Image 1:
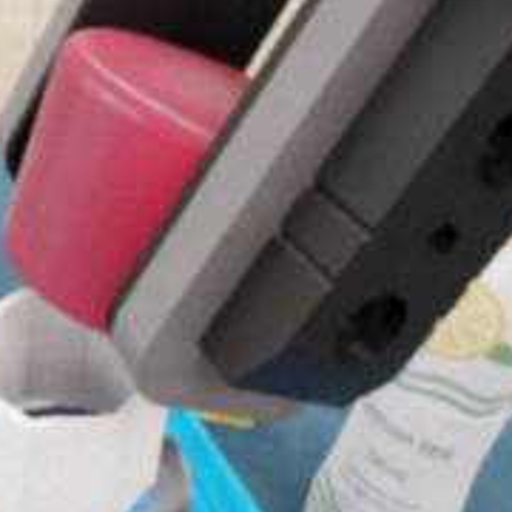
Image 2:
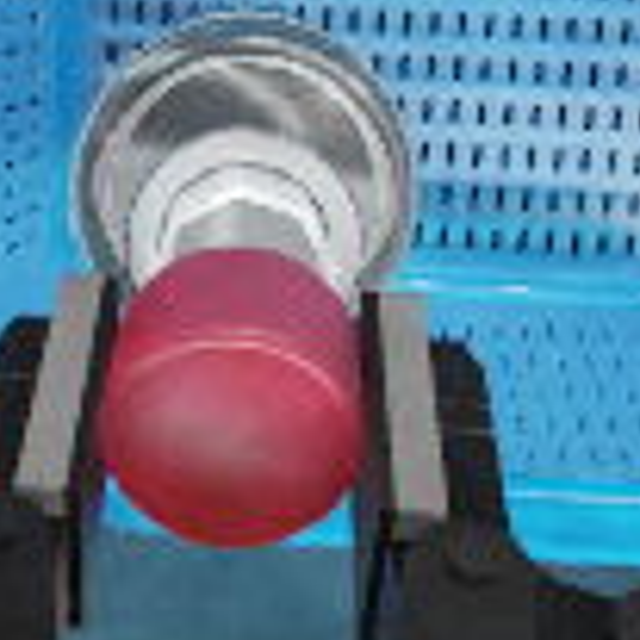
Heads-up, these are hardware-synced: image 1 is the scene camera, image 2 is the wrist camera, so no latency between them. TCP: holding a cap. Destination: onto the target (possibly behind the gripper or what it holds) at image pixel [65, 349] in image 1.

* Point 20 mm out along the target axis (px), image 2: (243, 313)
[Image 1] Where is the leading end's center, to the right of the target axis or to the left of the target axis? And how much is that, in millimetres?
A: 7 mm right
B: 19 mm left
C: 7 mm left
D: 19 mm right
A
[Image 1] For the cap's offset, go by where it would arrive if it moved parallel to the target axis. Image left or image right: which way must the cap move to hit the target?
Image left
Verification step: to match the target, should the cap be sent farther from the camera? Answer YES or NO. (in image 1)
NO
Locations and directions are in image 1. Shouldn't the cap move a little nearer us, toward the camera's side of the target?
Yes
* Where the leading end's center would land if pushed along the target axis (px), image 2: (238, 334)
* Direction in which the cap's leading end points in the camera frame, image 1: [-0.37, 0.83, 0.42]
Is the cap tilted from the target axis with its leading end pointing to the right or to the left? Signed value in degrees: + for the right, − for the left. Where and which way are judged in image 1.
-14
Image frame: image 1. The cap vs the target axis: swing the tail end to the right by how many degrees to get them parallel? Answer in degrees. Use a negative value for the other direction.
-14
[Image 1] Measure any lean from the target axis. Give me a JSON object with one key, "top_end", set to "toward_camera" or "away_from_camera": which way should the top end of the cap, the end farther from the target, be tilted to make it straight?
{"top_end": "toward_camera"}
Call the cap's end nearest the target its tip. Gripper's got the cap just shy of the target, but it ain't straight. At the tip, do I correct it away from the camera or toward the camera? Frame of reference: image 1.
Away
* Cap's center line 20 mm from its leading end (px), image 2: (230, 443)
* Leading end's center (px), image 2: (237, 354)
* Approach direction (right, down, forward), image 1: [-0.14, 0.83, 0.54]
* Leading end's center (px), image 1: (138, 266)
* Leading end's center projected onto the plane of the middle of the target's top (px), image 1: (129, 338)
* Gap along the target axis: 10 mm
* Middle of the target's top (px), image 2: (243, 278)
